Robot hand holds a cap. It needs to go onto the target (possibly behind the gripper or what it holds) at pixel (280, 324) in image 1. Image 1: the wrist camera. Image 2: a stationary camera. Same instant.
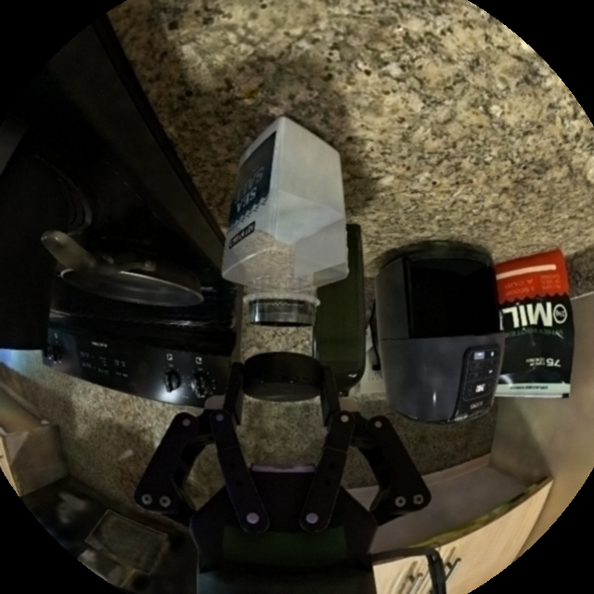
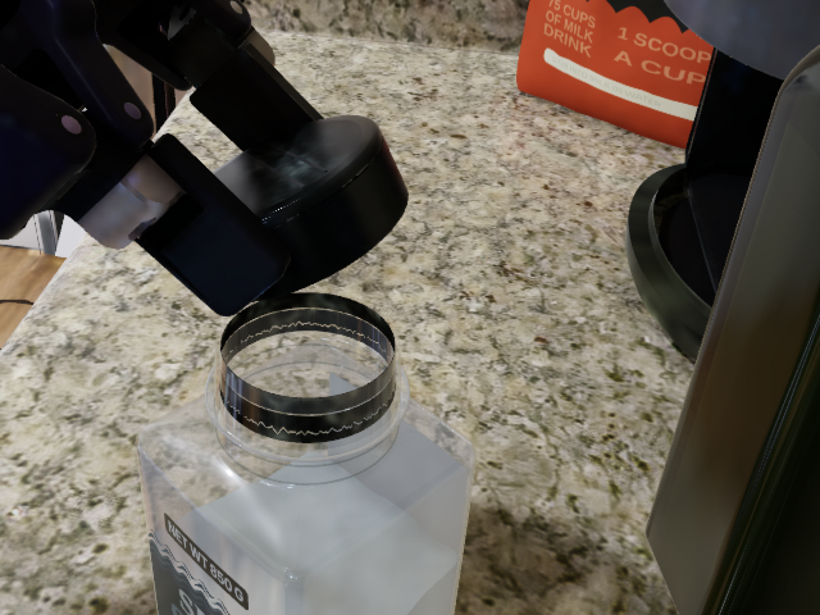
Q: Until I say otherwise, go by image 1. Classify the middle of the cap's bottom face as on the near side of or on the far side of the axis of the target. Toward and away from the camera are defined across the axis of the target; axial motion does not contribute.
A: Near side
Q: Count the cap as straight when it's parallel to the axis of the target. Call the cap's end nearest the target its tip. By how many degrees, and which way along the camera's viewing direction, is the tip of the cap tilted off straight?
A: 27° away from the camera
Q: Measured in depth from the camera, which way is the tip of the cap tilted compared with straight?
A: Away from the camera
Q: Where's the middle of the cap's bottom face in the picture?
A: (282, 367)
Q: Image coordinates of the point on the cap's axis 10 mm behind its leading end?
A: (282, 380)
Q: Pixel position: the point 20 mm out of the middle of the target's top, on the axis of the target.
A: (279, 352)
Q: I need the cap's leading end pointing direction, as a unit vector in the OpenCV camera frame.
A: [-0.01, -0.79, 0.62]
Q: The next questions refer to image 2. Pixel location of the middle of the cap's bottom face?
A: (308, 237)
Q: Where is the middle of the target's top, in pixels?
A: (308, 341)
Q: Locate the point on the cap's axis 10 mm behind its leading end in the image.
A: (290, 203)
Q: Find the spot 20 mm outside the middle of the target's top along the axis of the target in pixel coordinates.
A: (309, 278)
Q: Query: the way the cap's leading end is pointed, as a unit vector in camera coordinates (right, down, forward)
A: [0.39, 0.79, 0.47]
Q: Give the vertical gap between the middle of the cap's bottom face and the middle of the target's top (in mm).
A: 30.6 mm
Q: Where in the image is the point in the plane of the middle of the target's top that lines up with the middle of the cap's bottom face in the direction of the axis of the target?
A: (307, 335)
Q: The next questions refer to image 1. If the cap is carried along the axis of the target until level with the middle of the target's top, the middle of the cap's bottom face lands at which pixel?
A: (283, 324)
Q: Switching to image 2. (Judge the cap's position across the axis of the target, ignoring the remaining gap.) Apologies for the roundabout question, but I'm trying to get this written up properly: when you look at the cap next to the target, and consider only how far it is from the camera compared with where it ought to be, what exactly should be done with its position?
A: Move it closer to the camera
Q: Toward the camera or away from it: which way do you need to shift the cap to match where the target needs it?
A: Toward
